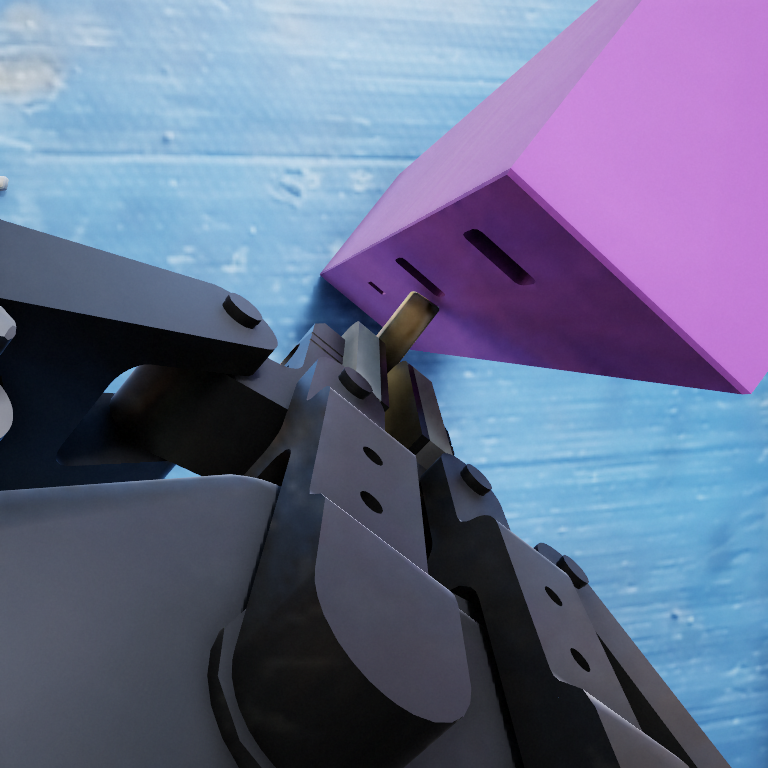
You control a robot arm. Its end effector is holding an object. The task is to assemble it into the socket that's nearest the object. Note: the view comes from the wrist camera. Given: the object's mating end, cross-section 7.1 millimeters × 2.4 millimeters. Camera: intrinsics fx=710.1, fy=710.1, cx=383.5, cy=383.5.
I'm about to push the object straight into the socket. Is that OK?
Not yet. Roll the object 8° counterclockwise, as seen from its back end. Move the object 3.7 mm left and 8.3 mm closer to the camera. Then slide it straight in.
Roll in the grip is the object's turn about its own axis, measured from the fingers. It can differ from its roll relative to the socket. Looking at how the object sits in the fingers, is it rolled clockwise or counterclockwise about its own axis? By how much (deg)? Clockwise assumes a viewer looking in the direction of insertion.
Clockwise, 6°
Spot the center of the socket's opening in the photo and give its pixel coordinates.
(420, 277)
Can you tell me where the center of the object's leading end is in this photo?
(427, 297)
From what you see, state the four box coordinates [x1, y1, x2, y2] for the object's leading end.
[413, 286, 441, 309]
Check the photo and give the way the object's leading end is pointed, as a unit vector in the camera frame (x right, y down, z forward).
[0.61, -0.79, 0.08]
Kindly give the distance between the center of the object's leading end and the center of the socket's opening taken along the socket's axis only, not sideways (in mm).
0.5 mm
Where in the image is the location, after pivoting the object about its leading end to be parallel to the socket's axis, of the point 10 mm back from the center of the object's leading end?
(398, 335)
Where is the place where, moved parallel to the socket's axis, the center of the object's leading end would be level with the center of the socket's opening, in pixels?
(429, 296)
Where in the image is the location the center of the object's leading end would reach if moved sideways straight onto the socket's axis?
(418, 279)
